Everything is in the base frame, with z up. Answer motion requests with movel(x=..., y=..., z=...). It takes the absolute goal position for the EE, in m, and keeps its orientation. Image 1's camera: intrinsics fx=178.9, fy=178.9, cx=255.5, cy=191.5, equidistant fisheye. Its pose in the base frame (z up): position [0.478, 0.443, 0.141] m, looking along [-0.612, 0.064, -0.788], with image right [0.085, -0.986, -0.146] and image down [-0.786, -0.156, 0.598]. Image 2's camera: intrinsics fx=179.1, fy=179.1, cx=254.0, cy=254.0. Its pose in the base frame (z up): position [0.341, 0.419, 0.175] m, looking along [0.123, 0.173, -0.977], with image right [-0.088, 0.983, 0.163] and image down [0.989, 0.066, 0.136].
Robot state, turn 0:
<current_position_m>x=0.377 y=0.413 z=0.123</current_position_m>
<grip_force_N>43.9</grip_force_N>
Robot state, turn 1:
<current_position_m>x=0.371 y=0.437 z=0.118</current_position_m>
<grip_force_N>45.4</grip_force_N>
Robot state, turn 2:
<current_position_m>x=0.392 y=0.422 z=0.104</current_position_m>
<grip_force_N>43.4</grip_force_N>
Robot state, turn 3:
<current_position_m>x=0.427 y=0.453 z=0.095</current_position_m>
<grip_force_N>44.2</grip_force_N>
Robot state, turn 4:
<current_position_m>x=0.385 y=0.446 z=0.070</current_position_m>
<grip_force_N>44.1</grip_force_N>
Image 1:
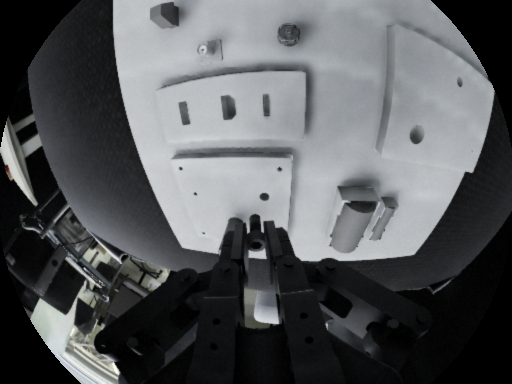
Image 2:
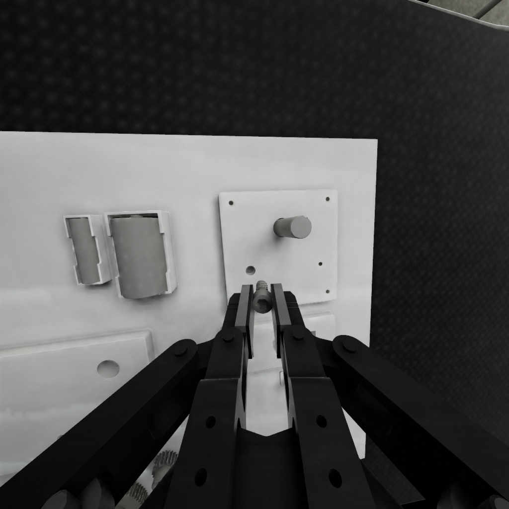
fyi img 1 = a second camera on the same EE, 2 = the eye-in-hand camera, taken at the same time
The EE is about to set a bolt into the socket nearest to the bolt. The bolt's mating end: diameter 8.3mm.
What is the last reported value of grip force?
44.1 N

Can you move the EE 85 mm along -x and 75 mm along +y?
movel(x=0.300, y=0.521, z=0.070)

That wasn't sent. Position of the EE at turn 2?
x=0.392 y=0.422 z=0.104

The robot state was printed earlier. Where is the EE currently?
x=0.385 y=0.446 z=0.070

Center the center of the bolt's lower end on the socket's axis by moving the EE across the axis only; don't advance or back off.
movel(x=0.381, y=0.442, z=0.070)
